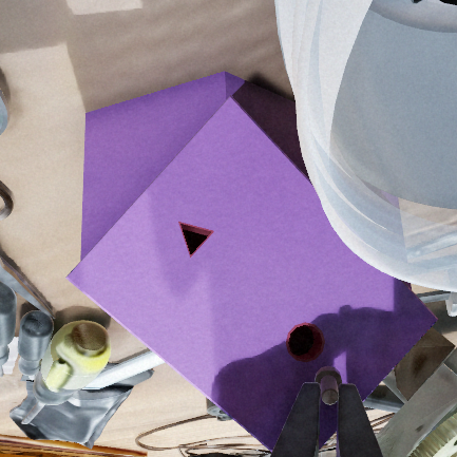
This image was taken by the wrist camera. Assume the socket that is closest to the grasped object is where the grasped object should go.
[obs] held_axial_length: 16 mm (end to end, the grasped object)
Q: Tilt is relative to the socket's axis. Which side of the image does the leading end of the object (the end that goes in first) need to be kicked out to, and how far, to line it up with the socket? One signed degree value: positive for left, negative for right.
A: 13°

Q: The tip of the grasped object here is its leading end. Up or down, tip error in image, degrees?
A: Up 6°

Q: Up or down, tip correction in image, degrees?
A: Down 6°

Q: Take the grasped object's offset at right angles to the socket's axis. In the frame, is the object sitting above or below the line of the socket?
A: Below

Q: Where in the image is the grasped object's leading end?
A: (328, 378)

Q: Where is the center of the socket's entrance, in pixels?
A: (305, 342)

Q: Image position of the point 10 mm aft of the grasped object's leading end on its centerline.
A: (329, 389)

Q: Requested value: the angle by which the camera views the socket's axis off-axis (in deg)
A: 13

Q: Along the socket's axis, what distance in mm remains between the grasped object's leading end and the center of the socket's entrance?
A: Hard to tell when looking along the axis: about 7 to 21 mm. A side view would help.

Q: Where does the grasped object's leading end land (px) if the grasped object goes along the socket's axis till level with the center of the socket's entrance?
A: (318, 372)

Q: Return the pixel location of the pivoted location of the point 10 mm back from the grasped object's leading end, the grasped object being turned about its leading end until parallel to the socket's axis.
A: (338, 384)
